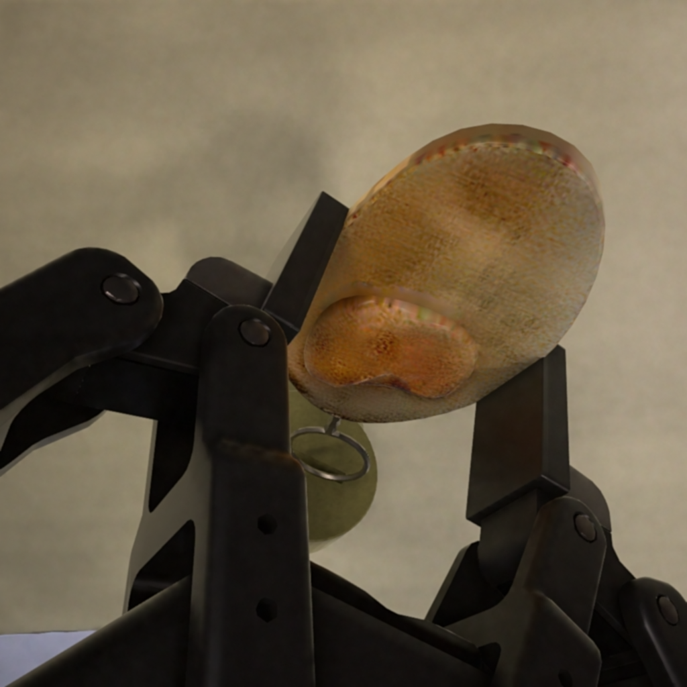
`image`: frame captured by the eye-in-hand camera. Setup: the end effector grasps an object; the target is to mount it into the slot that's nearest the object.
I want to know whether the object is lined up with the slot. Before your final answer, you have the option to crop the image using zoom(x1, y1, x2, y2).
zoom(200, 270, 480, 550)
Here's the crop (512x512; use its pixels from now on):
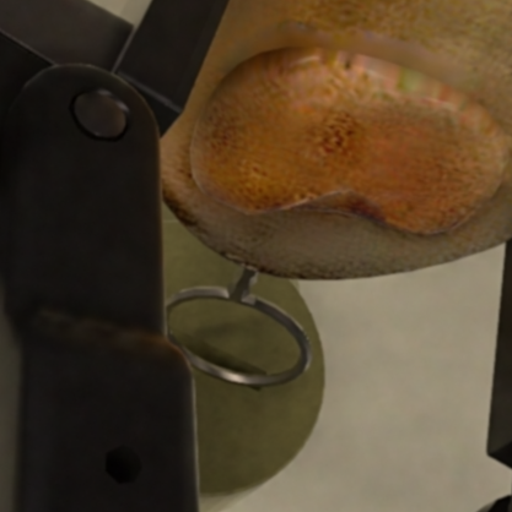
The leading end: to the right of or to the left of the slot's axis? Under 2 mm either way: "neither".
neither
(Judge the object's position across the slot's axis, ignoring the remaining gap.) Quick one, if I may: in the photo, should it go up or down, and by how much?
Up, 4.7 mm
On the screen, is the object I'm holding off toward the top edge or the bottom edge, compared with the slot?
bottom
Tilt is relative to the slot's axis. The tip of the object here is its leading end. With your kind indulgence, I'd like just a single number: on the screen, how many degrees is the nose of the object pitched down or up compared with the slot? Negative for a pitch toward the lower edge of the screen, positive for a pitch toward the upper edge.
-3°
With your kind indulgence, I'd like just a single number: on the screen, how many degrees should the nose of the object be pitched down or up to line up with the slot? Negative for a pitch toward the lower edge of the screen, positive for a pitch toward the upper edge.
+3°
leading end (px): (203, 369)
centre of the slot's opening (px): (193, 349)
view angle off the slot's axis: 29°
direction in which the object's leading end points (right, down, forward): [-0.42, 0.54, 0.73]
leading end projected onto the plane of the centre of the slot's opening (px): (197, 375)
